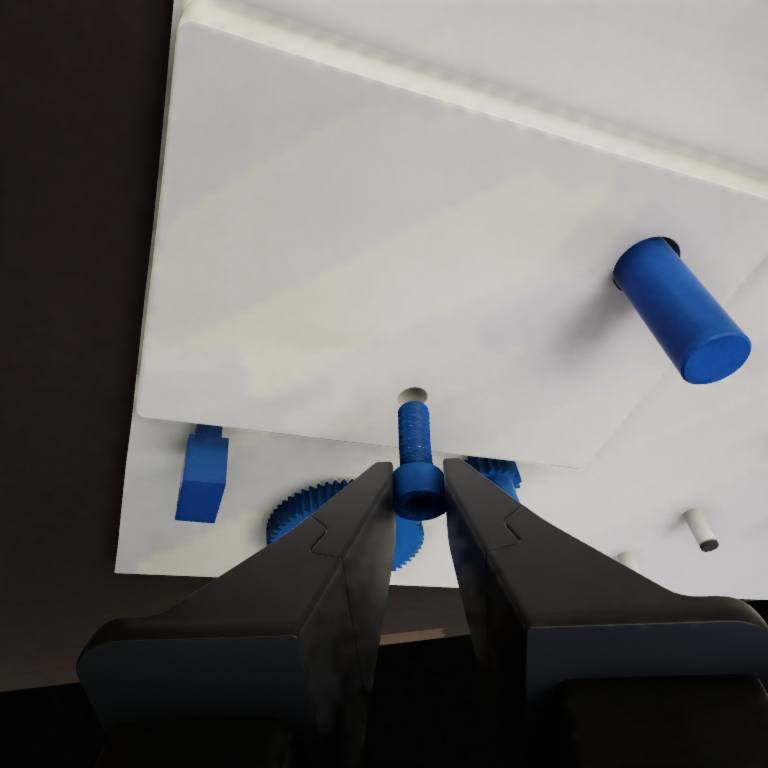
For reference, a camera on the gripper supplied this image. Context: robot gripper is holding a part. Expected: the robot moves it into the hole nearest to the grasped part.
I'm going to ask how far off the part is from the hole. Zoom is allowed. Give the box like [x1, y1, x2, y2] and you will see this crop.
[260, 250, 550, 540]
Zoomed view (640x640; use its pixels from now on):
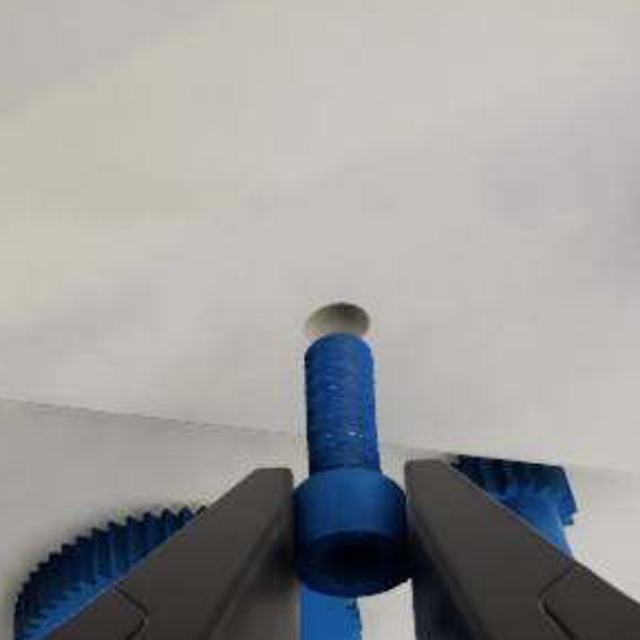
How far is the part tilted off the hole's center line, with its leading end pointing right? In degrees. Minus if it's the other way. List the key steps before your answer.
Leading end at (338, 356)
20 mm back along its center line: (348, 501)
If it were straight, that would be at (370, 497)
The difference has a component of 22.9 px left
At about 9.62 px/mm, that's 22.9 / 9.62 = 2.4 mm
Its back end leans asin(2.4 / 20) = 7° that way, so its leading end points right
Final answer: 7
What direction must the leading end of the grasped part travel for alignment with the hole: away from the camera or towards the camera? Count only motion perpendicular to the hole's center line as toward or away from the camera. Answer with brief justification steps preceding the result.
Leading end at (338, 356), hole at (336, 327)
Gap along the axis ≈ 21.6 mm
Pushed straight in, it lands at (310, 229)
Its miss has a component of 101.0 px towards the camera
Scale that way ≈ 5.42 px/mm
Offset = 101.0 / 5.42 = 18.6 mm
Final answer: away
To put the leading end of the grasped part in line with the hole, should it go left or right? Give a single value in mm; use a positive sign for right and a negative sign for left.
0.5
